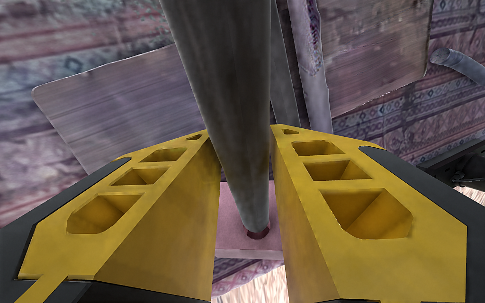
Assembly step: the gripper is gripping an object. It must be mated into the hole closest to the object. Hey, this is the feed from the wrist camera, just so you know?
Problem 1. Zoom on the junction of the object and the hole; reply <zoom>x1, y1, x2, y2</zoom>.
<zoom>200, 160, 320, 280</zoom>
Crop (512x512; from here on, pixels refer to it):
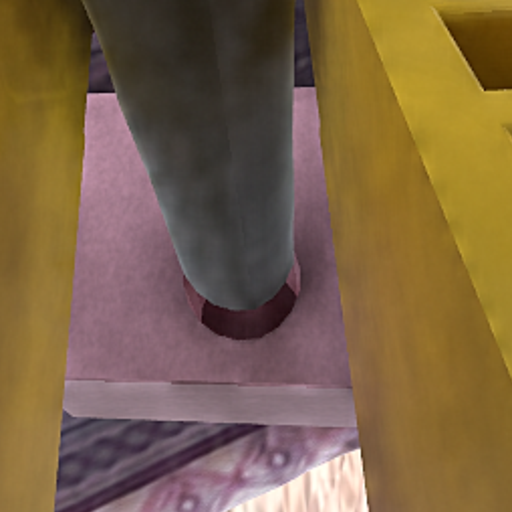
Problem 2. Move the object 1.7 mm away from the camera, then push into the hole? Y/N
No. That move goes the wrong way. Swing the object's back end 3° away from the camera, pivoting on its leading end. Shift the object 1.7 mm towards the camera. Then push it straight in.
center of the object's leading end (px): (236, 249)
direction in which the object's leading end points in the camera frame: [0.12, 0.63, 0.77]
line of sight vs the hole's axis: 19°
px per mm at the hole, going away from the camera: 5.1
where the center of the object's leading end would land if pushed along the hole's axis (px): (240, 266)
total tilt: 4°
